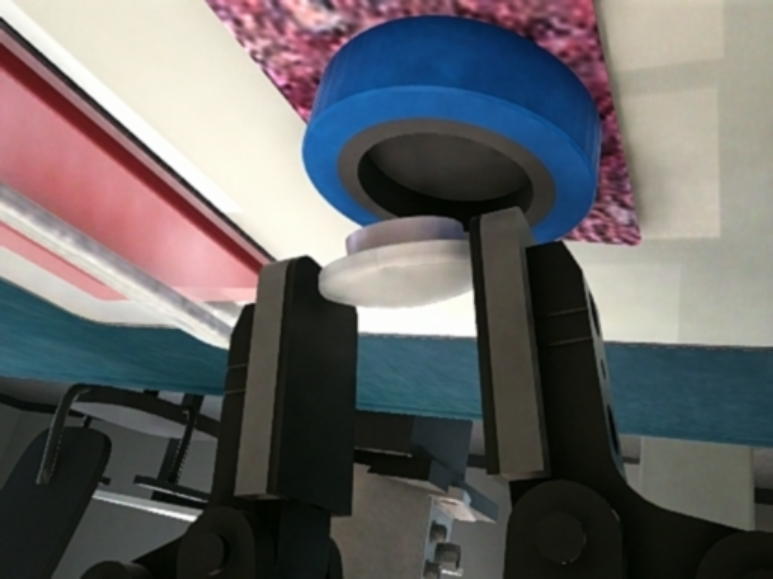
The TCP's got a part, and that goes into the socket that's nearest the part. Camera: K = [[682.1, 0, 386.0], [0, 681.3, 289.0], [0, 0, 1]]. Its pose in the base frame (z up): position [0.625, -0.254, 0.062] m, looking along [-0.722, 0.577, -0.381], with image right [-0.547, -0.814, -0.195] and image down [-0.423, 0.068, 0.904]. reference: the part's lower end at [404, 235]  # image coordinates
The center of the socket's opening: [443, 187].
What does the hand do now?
Tilt the part's rear end 18.4° to the left and 11.1° toward the viewer, pivoting on its leading end. Shift the part 4.9 mm to the right and 1.8 mm away from the viewer. Then guide it straight in.

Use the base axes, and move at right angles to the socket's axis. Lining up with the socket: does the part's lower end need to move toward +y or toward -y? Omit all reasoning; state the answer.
-y

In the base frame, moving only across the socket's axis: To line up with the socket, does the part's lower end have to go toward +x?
No

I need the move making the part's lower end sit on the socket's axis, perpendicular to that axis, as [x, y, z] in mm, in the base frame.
[-4.4, -2.9, 0.0]

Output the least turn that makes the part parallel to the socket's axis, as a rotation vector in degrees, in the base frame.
[-8, 20, 0]

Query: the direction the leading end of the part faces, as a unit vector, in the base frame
[0.34, 0.14, -0.93]

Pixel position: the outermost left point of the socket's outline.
[357, 170]

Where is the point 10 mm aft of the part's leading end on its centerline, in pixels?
[411, 295]

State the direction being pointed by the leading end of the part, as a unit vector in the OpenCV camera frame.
[-0.12, -0.97, 0.20]

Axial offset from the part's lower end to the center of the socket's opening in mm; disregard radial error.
11.3 mm

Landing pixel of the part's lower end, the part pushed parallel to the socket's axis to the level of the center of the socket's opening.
[416, 176]
